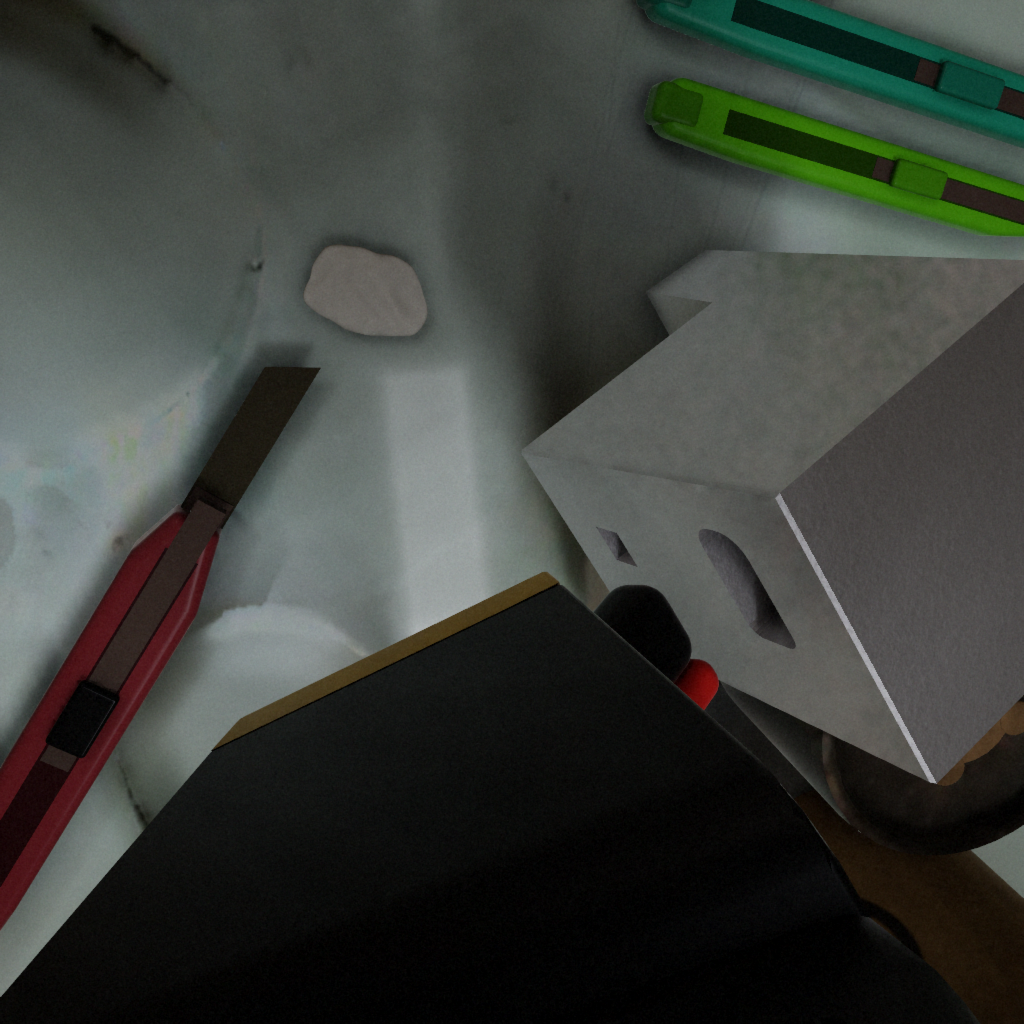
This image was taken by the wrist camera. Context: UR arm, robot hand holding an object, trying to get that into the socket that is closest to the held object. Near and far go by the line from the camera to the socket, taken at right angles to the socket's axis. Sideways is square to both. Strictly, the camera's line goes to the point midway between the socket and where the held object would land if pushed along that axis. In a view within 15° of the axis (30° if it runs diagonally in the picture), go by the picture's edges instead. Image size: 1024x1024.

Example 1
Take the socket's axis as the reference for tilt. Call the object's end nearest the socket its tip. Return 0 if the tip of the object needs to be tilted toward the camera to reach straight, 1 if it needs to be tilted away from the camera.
0
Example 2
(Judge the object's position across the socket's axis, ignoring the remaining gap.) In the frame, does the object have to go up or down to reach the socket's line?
It has to go down in the frame.
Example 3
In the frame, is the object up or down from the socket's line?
It's up from the line in the frame.
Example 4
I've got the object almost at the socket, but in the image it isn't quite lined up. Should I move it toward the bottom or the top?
bottom
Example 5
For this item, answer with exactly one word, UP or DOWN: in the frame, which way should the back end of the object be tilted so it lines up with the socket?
UP
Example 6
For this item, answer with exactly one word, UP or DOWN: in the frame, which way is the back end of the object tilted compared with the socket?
DOWN
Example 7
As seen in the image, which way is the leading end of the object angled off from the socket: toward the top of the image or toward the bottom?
top
